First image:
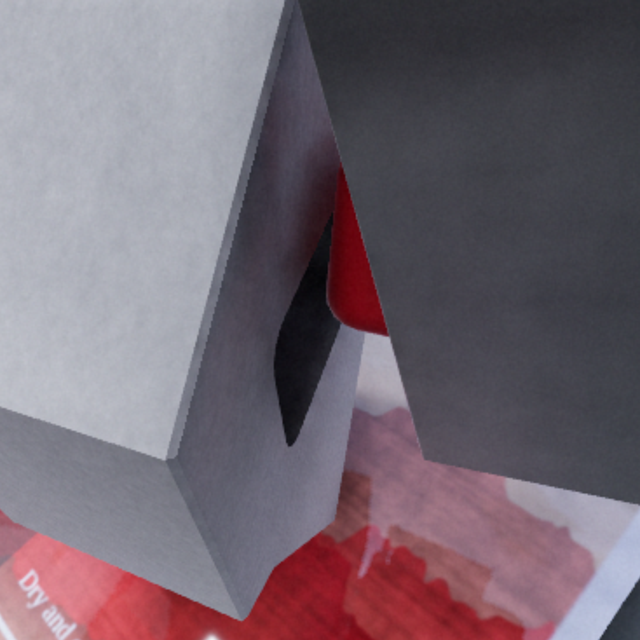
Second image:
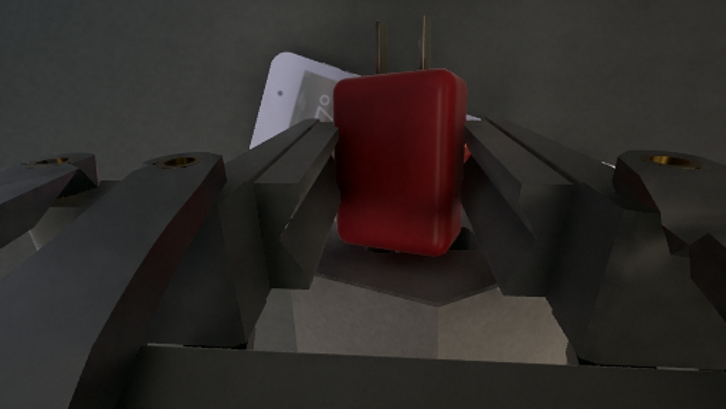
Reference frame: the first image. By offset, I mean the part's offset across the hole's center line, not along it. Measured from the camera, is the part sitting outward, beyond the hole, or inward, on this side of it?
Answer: Inward
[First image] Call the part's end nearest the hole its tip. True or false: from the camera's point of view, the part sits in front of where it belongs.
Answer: True
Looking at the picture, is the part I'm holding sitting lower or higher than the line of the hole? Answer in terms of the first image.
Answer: higher
